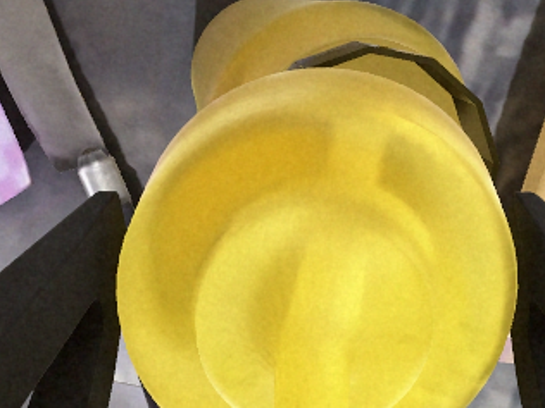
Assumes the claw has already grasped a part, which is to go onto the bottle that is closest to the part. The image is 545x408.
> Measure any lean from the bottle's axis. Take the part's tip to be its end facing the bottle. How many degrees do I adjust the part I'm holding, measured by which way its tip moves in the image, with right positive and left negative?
-11°
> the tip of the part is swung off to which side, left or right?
right
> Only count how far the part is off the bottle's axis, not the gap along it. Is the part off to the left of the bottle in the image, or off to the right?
It's off to the left.
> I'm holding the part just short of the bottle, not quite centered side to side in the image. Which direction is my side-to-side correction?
Rightward.
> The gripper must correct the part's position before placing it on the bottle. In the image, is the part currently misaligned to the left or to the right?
To the left
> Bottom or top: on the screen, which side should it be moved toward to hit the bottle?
top
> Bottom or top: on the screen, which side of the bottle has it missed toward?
bottom
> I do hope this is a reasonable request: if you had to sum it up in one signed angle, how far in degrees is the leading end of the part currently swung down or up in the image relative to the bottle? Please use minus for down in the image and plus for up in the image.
+10°
